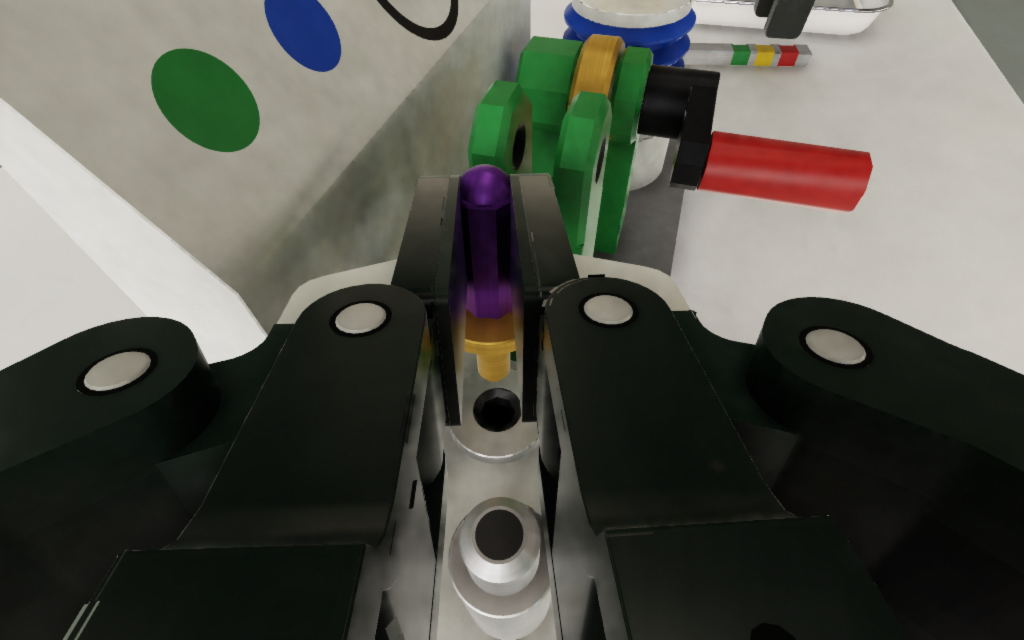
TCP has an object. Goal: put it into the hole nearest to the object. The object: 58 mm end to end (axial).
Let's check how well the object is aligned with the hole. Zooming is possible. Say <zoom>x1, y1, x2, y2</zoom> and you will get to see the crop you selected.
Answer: <zoom>440, 290, 610, 460</zoom>
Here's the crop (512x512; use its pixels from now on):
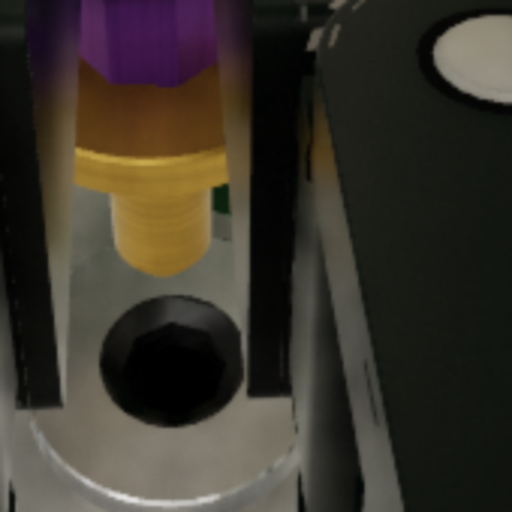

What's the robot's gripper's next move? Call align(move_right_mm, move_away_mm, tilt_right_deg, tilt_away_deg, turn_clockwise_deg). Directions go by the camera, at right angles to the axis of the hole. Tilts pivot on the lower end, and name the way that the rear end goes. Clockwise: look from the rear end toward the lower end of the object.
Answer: align(-0.1, -5.4, -2, -2, 0)

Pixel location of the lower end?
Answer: (163, 253)

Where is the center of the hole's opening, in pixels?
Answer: (173, 359)

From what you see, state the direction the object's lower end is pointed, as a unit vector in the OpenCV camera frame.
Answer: [0.00, 0.65, 0.76]

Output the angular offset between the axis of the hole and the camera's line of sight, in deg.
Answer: 28.0

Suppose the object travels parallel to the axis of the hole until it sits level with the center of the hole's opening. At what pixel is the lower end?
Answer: (168, 303)

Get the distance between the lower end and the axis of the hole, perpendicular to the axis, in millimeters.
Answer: 5.4
